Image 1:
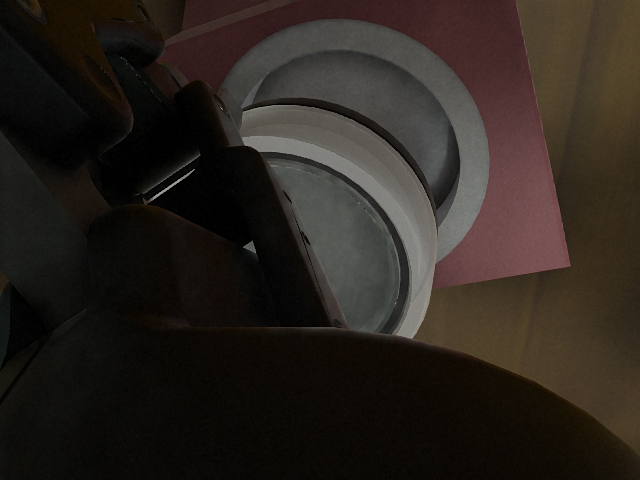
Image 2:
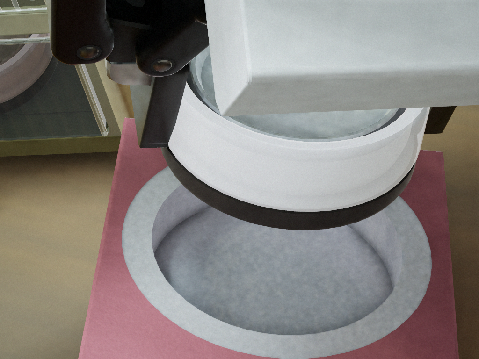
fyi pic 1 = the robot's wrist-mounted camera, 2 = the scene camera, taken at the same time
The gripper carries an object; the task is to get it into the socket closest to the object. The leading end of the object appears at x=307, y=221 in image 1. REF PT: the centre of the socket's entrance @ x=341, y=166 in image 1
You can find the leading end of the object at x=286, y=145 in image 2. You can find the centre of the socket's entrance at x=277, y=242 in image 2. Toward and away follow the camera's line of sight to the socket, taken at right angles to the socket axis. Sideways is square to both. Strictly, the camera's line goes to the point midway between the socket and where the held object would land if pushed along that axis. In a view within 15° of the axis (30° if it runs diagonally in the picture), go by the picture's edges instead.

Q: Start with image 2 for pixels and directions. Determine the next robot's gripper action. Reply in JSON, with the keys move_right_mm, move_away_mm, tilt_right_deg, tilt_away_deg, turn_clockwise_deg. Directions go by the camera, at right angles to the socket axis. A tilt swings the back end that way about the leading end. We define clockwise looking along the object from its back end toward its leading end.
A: {"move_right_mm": 1.4, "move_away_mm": -3.5, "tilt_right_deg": 0, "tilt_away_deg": 0, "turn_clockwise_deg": 0}
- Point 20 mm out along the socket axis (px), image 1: x=328, y=194
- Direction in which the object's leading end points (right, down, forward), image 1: [0.23, -0.48, 0.84]
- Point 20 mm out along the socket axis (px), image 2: x=285, y=190
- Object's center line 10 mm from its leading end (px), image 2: x=291, y=116
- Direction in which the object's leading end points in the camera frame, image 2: [-0.10, 0.76, 0.65]
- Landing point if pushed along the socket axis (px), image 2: x=273, y=233
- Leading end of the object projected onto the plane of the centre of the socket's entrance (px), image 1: x=332, y=172
